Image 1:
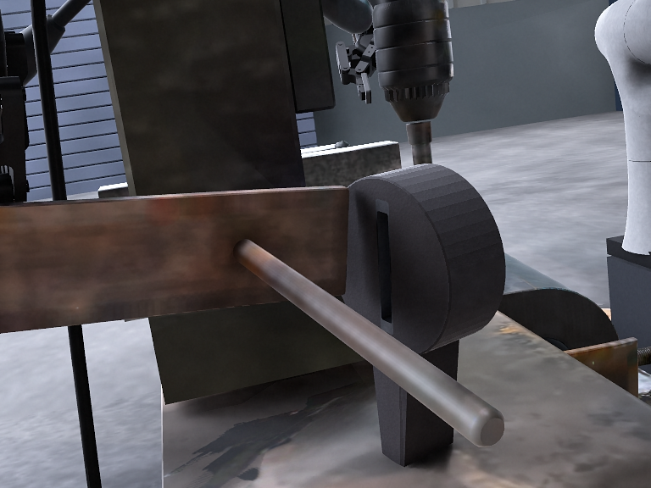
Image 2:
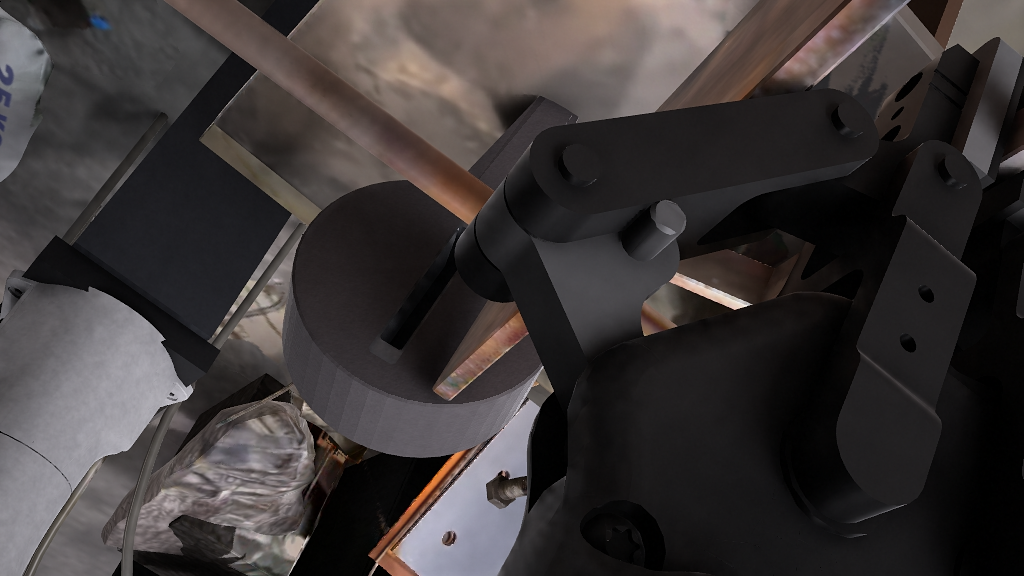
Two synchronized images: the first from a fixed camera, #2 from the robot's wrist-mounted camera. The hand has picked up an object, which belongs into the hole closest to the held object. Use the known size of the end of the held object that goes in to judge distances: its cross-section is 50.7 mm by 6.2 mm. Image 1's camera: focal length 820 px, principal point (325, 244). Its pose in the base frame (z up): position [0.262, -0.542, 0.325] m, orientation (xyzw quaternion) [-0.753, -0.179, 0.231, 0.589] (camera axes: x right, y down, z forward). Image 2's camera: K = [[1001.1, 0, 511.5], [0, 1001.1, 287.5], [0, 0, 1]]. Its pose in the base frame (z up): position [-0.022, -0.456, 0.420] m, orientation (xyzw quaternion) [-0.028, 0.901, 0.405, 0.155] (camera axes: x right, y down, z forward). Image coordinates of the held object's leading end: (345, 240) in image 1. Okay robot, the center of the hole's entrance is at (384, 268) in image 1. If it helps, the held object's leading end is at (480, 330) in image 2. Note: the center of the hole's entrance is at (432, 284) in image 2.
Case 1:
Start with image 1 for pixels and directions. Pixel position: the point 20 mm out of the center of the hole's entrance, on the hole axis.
(349, 279)

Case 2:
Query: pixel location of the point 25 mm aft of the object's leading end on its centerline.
(295, 244)

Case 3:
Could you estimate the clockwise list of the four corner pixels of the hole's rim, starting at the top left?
(376, 210), (387, 213), (392, 323), (381, 319)

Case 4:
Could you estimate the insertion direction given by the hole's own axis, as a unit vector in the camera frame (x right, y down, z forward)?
[0.80, -0.23, 0.55]

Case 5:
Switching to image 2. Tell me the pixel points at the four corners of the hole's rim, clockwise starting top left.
(460, 224), (480, 236), (400, 350), (378, 338)

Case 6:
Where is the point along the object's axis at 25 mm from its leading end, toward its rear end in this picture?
(513, 297)

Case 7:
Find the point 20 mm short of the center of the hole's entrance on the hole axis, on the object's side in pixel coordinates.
(446, 245)

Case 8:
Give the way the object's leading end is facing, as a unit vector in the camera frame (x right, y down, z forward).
[-0.37, 0.39, 0.84]

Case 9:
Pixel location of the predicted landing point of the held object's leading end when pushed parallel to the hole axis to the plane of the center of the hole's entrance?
(476, 340)

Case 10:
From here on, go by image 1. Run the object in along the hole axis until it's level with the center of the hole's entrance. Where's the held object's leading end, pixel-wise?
(355, 238)

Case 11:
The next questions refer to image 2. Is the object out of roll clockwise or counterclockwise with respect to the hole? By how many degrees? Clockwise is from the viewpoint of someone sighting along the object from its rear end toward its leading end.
0°

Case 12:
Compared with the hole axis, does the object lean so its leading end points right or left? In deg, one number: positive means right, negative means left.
-9

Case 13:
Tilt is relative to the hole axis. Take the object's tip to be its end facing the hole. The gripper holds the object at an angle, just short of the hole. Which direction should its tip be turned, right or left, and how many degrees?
Right, 9 degrees

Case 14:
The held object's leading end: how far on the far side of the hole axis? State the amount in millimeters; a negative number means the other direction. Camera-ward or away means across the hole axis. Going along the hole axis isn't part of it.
-12.9

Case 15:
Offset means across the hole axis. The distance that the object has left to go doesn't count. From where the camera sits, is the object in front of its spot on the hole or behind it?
in front

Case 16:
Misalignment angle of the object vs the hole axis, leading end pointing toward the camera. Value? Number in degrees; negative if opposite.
-8

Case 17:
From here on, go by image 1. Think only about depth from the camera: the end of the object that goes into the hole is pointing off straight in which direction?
Toward the camera

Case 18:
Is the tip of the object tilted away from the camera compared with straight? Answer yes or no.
no
